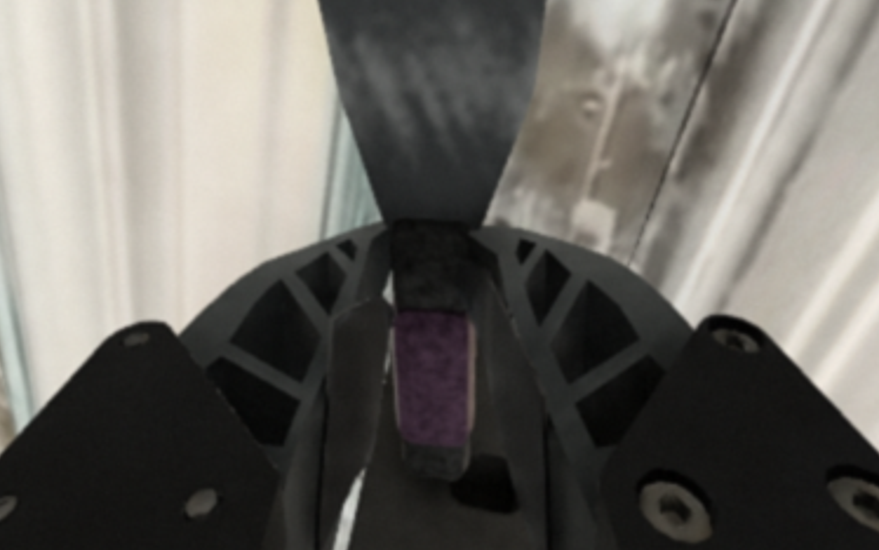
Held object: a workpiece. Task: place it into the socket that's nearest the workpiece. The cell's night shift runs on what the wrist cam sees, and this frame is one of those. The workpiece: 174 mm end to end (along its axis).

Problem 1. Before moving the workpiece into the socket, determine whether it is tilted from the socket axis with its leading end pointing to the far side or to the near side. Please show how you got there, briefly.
Leading end at (436, 461)
50 mm back along its center line: (434, 328)
If it were straight, that would be at (467, 328)
The difference has a component of 9.5 px to the near side
At about 3.27 px/mm, that's 9.5 / 3.27 = 2.9 mm
Its rear end leans asin(2.9 / 50) = 3° that way, so its leading end points to the far side
So: Far side

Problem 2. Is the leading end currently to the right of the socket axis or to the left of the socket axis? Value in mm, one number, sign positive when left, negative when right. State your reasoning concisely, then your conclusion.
Leading end at (436, 461), socket at (485, 480)
Gap along the axis ≈ 3.3 mm
Pushed straight in, it lands at (434, 468)
Its miss has a component of 53.0 px left
Scale that way ≈ 3.71 px/mm
Offset = 53.0 / 3.71 = 14.3 mm
So: +14.3
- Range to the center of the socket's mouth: 18.0 cm
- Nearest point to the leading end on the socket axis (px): (488, 473)
